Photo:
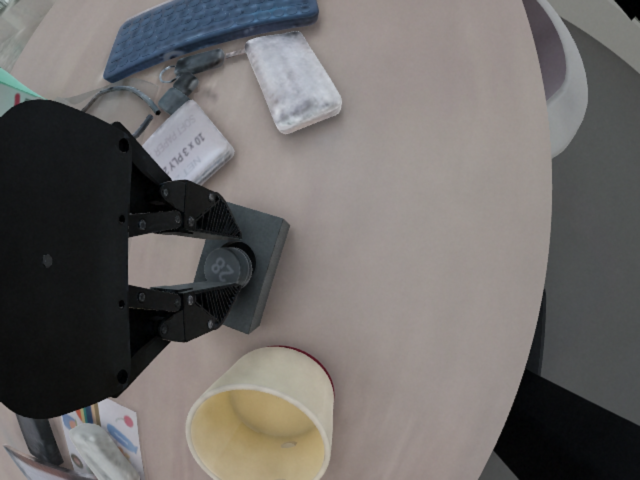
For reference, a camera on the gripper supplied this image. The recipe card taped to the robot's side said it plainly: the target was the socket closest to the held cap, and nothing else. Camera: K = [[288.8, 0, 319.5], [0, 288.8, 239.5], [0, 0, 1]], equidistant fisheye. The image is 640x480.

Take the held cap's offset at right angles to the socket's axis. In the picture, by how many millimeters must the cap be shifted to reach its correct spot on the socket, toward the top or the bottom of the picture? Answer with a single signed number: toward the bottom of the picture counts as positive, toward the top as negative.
-4.3 mm

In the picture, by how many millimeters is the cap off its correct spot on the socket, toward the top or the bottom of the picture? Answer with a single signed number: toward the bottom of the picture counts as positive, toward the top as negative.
+4.3 mm

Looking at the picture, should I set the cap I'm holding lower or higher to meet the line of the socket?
higher

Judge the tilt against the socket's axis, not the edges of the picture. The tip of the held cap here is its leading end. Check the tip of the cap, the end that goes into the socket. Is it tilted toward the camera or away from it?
Toward the camera
